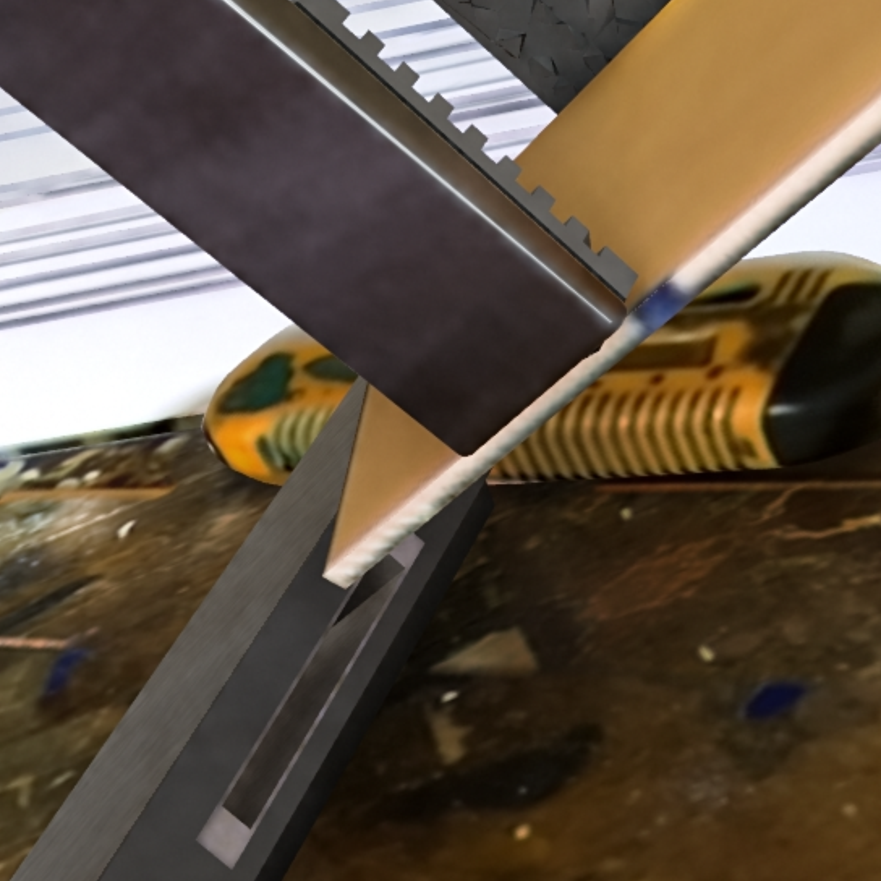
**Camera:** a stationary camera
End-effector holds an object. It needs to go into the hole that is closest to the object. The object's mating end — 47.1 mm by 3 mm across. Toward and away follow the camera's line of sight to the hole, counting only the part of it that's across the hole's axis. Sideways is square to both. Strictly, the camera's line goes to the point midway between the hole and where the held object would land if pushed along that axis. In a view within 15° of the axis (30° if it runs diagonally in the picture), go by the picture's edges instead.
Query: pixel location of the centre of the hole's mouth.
[320, 678]
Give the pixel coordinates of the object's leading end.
[368, 428]
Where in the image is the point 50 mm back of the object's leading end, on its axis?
[646, 170]
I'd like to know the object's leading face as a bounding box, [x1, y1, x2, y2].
[320, 284, 410, 590]
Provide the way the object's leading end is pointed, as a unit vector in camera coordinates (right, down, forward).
[-0.54, 0.44, 0.71]
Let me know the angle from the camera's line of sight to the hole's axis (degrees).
43.0°
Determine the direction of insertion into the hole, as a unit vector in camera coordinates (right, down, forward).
[-0.55, 0.45, 0.70]
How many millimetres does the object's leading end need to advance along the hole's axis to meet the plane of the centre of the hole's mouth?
24 mm
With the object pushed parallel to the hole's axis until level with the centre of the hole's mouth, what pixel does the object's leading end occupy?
[261, 526]
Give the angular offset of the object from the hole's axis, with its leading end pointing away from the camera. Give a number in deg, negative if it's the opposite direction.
0.6
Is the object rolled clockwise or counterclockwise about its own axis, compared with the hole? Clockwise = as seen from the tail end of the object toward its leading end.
counterclockwise
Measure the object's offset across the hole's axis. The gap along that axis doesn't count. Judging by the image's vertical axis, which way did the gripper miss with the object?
Up
